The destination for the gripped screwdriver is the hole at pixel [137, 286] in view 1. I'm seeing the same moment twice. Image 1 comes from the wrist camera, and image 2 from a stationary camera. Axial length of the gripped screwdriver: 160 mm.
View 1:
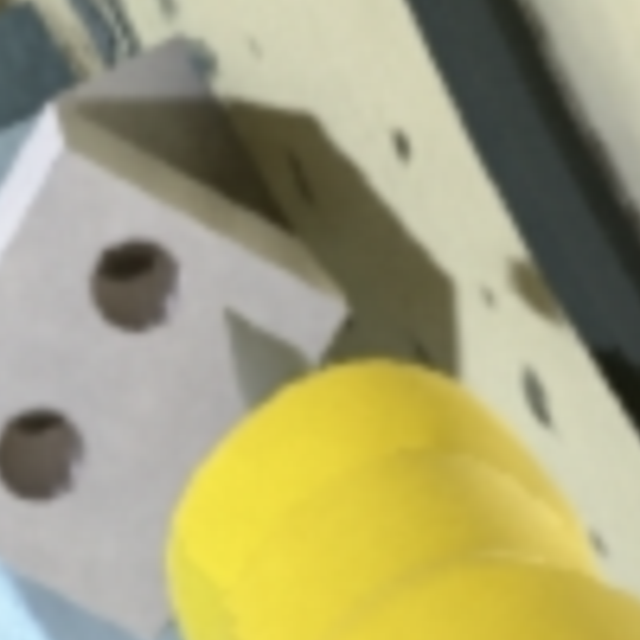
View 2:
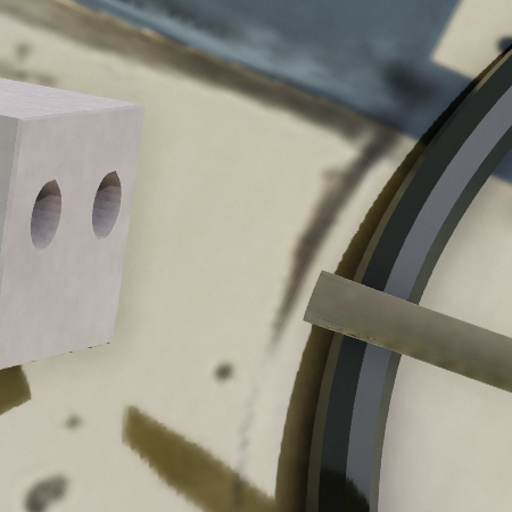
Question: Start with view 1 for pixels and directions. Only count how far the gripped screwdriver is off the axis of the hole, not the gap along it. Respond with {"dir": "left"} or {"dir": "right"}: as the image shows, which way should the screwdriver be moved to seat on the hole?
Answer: {"dir": "left"}
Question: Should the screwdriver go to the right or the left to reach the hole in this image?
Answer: The left
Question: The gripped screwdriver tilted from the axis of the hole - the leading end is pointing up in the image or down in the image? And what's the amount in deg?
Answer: 7° up
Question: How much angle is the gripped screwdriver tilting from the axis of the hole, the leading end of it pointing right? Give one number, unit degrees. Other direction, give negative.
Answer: -4
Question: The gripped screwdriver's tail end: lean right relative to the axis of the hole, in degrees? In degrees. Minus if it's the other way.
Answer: 4
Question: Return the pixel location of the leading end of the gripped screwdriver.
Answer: (250, 332)
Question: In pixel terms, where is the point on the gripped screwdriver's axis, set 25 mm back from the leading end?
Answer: (304, 435)
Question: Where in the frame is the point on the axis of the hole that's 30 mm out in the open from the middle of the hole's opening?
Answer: (159, 345)
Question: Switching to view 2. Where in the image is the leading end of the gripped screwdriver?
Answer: (312, 295)
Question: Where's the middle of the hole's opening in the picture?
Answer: (106, 205)
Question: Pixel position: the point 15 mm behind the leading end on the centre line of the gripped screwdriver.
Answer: (421, 333)
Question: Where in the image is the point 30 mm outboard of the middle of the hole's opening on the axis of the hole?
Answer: (334, 250)
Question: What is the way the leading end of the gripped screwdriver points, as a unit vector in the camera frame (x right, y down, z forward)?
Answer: [-0.87, -0.30, 0.39]
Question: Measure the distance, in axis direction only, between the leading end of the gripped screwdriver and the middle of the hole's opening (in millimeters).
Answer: 27
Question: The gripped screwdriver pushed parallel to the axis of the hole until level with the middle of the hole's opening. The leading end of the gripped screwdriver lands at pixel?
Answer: (113, 255)
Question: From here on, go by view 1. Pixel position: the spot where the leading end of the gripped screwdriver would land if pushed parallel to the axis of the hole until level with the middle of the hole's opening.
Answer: (221, 281)
